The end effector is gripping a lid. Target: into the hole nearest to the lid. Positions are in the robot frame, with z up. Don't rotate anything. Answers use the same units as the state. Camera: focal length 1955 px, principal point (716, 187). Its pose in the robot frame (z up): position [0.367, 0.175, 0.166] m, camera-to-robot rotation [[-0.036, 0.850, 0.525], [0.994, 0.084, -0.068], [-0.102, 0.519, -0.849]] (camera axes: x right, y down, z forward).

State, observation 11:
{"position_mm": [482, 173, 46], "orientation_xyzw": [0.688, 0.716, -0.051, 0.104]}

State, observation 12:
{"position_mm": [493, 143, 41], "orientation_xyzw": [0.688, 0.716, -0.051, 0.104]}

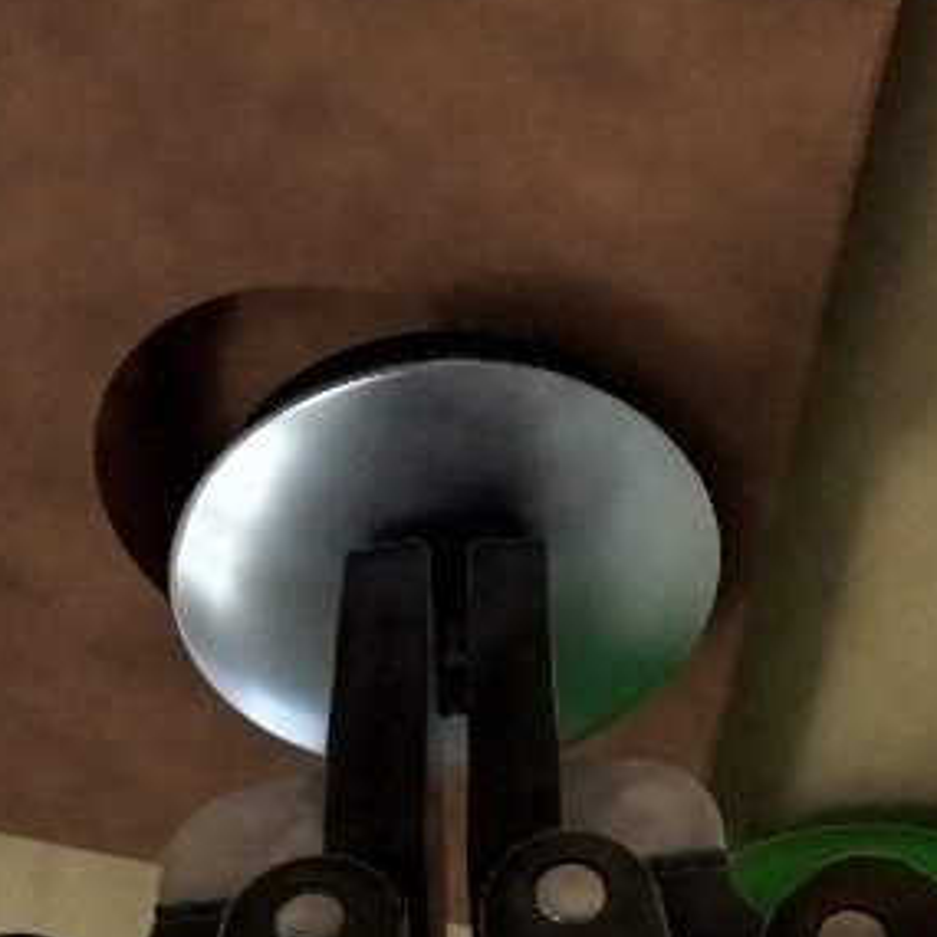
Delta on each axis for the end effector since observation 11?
[11, -30, -5]
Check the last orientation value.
[0.688, 0.716, -0.051, 0.104]
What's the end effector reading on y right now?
143
